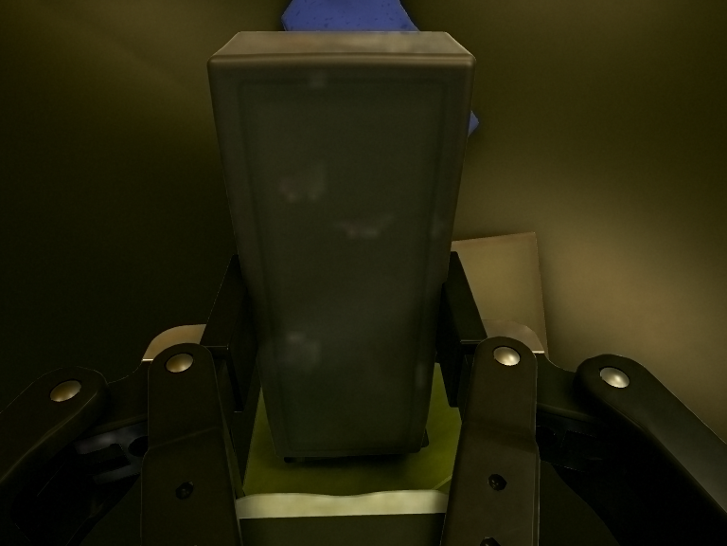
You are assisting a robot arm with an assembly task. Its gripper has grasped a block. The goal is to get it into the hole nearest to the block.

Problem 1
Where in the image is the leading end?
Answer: (348, 421)

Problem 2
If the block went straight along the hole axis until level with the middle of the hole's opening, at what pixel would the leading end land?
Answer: (351, 436)

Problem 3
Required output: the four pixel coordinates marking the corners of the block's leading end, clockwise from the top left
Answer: (284, 391), (410, 388), (420, 456), (275, 460)

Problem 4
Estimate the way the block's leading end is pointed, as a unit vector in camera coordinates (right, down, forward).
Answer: [-0.01, 0.81, 0.59]

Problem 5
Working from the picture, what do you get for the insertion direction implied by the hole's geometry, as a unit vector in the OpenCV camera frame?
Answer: [0.11, 0.83, 0.55]

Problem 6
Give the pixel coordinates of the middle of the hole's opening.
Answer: (354, 419)

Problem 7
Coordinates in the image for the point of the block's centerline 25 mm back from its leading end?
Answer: (347, 375)

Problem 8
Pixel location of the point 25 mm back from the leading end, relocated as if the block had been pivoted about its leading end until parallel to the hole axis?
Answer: (338, 373)

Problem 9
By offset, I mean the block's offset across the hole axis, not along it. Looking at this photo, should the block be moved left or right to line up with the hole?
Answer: It should be moved right.

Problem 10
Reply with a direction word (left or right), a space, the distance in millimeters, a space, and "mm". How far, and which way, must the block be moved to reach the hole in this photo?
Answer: right 2.7 mm

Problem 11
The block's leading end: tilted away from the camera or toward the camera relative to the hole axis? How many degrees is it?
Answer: away, 4°

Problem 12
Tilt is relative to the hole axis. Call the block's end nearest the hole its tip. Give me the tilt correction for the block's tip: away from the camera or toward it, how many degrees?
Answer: Toward the camera, 4°

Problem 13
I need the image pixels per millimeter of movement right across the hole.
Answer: 2.6

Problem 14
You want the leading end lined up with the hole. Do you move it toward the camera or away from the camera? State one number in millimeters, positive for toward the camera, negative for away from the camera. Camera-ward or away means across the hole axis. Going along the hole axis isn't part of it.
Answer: -7.6

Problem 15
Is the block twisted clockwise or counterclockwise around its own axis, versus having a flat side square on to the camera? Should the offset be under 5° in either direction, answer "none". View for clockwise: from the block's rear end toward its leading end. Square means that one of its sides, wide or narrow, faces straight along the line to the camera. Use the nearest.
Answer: none

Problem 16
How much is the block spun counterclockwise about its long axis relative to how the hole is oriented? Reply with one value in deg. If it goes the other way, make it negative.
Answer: -1

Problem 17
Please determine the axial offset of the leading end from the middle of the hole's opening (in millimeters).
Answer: 8.8 mm
